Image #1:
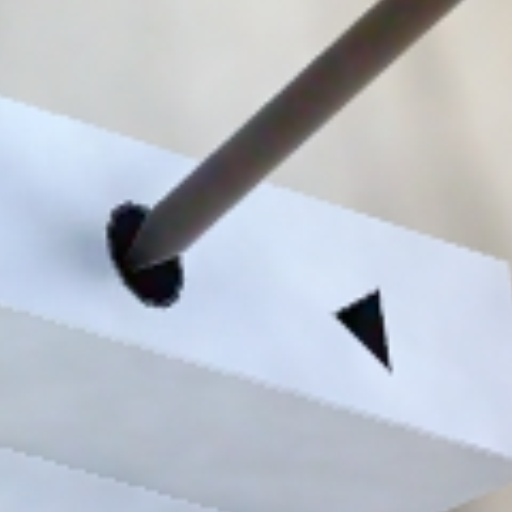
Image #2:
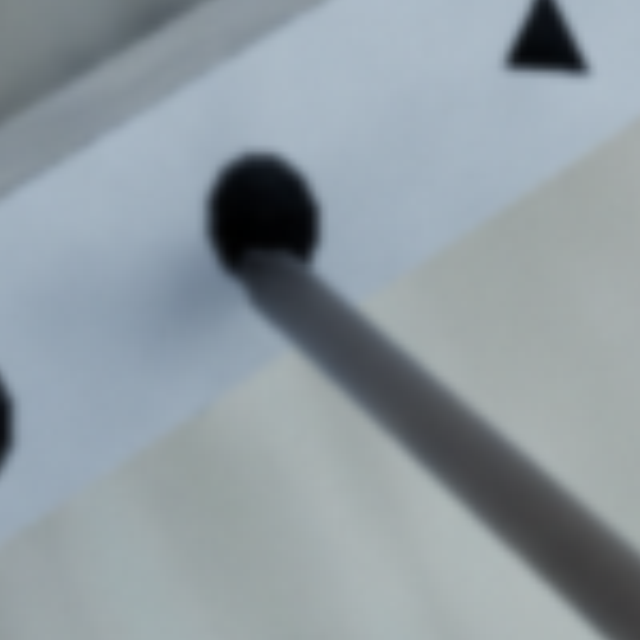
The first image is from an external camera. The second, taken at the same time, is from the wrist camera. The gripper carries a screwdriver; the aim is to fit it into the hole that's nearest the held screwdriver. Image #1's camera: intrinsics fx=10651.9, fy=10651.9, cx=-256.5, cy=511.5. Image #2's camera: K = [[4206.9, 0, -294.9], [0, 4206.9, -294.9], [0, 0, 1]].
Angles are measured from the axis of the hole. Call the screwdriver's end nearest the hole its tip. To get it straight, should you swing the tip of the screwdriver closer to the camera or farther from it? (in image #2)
closer
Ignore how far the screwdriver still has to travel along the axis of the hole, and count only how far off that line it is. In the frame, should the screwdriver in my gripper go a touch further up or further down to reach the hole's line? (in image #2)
up
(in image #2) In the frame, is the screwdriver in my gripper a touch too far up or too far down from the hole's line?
down
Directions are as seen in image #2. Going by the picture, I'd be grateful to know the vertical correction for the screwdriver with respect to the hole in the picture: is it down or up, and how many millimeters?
Up, 2.7 mm
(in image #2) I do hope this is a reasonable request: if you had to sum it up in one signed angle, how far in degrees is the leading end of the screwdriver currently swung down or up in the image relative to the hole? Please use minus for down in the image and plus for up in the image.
+13°
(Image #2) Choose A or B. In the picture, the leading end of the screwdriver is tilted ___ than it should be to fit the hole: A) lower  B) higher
B
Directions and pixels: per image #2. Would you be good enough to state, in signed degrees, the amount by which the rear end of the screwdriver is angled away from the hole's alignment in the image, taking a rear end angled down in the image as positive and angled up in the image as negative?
+13°
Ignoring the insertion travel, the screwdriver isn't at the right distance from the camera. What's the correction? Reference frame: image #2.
Move it farther from the camera.
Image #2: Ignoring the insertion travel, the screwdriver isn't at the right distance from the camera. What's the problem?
It's too close to the camera.
